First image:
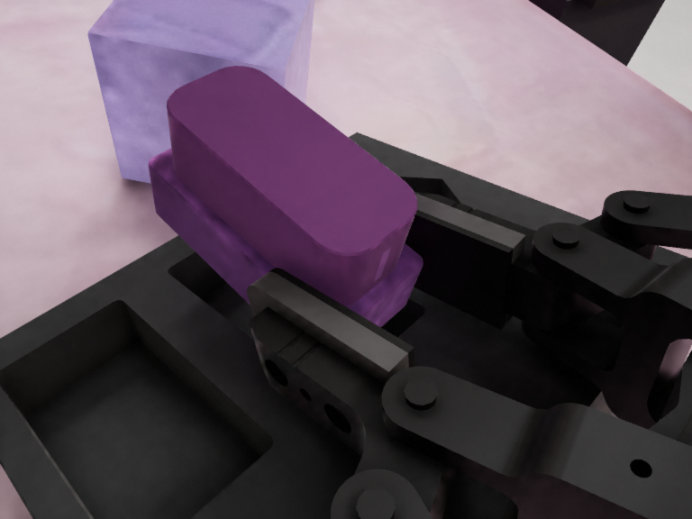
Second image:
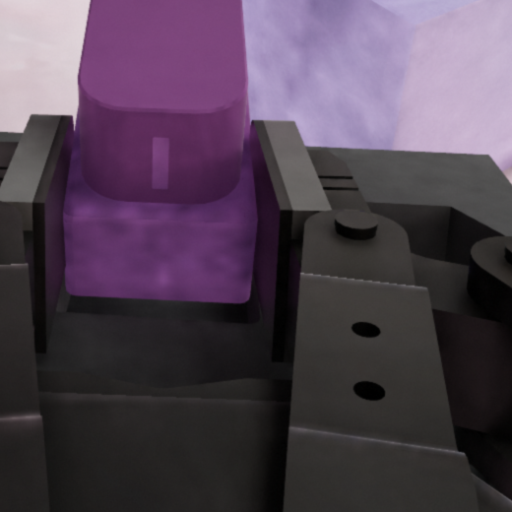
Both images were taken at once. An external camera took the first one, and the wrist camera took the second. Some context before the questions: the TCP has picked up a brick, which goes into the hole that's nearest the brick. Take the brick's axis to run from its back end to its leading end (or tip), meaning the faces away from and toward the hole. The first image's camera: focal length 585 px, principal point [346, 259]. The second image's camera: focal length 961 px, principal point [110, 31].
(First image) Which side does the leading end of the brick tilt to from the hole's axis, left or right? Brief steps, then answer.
Leading end at [278, 256]
30 mm back along its center line: [286, 172]
If it were straight, that would be at [255, 151]
The difference has a component of 26.0 px right
At about 4.64 px/mm, that's 26.0 / 4.64 = 5.6 mm
Its back end leans asin(5.6 / 30) = 11° that way, so its leading end points left
Final answer: left

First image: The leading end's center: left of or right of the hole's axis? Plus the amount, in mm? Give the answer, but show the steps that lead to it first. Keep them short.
Leading end at [278, 256], hole at [287, 288]
Gap along the axis ≈ 10.9 mm
Pushed straight in, it lands at [285, 287]
Its miss has a component of 1.1 px left
Scale that way ≈ 3.8 px/mm
Offset = 1.1 / 3.8 = 0.3 mm
Final answer: left, 0.3 mm

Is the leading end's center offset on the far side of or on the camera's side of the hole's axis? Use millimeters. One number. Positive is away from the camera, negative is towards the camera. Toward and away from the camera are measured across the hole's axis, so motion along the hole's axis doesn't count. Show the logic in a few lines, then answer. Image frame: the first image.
The first image: leading end at [278, 256], hole at [287, 288]
The second image: leading end at [162, 168], hole at [160, 223]
Let g be the gap along the axis, d the offset away from the first image's camera, and s the offset to the right in the first image
s ≈ -0.3 mm
In the first image it looks 8.6 mm out along the axis: 0.75 g + 0.66 d = 8.6
In the second image it looks 0.1 mm across the axis (right is positive): 0.56 d + 0.83 s = 0.1
Solving: g = 10.9 mm, d = 0.6 mm
Final answer: 0.6

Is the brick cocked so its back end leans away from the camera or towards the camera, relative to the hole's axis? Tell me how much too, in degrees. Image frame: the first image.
towards, 17°

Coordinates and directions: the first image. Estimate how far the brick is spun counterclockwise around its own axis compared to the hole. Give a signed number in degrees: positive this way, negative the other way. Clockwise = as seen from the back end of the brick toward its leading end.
1

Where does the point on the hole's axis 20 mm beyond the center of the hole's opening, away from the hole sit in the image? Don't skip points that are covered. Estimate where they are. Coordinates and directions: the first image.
[273, 228]

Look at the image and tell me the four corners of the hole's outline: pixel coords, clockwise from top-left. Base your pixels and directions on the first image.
[164, 270], [259, 213], [428, 309], [328, 398]

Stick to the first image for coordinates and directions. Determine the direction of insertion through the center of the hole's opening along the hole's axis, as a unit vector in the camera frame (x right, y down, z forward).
[0.10, 0.76, 0.64]

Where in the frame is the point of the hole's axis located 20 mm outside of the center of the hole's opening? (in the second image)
[162, 123]

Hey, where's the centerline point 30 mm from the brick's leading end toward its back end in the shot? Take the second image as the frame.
[165, 36]

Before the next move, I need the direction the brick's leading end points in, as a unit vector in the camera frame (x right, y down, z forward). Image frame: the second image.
[0.01, 0.83, 0.56]

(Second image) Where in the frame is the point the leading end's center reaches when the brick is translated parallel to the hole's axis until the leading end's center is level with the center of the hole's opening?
[160, 221]

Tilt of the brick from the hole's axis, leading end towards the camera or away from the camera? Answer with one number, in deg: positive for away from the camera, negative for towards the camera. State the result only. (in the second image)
20

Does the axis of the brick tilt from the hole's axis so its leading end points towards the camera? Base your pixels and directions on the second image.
no
